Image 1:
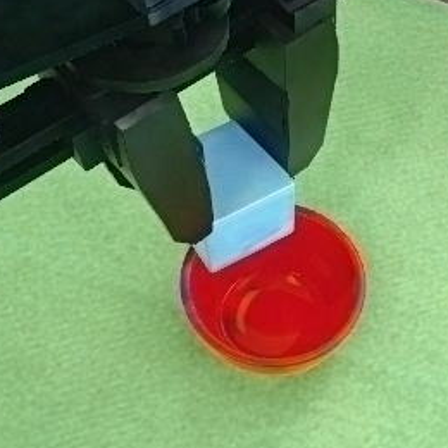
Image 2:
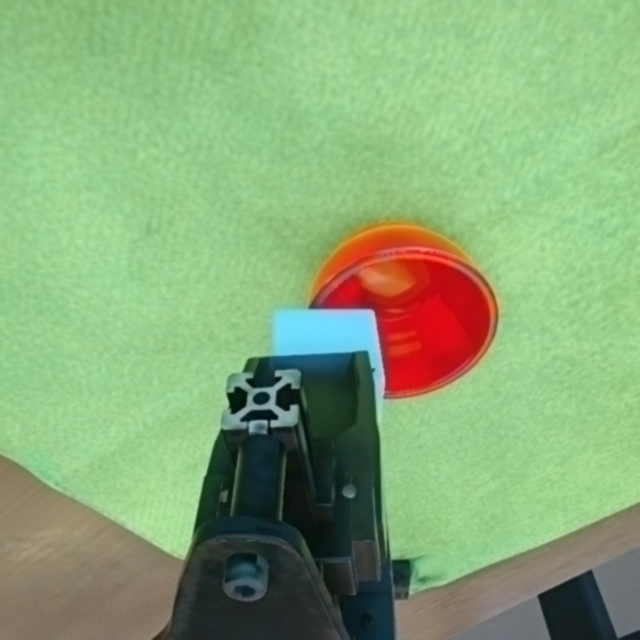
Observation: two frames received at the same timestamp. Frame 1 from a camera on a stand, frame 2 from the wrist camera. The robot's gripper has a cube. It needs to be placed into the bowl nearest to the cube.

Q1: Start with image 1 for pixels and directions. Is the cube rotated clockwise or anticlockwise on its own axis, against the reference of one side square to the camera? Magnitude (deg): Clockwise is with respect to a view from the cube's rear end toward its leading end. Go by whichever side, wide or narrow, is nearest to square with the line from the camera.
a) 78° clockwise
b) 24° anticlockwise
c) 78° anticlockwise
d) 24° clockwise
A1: b
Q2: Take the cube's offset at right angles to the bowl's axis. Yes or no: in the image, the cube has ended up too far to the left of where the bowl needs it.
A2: Yes
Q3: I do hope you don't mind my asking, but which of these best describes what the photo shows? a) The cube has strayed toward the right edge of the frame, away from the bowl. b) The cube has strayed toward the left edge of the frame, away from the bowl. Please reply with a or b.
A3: b
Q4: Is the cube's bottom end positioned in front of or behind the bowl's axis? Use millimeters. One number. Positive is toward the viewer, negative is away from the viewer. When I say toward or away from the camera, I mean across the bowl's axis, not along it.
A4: -16.2
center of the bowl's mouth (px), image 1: (274, 280)
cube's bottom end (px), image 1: (230, 219)
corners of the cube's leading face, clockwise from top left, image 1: (165, 206), (248, 167), (294, 232), (211, 275)
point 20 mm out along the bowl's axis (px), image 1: (275, 242)
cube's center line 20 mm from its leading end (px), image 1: (225, 176)
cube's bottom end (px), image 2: (321, 346)
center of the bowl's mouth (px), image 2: (401, 331)
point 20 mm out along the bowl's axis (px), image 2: (414, 391)
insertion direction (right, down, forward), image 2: [-0.06, -0.65, 0.76]
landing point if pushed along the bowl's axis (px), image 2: (320, 337)
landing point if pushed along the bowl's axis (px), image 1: (231, 225)
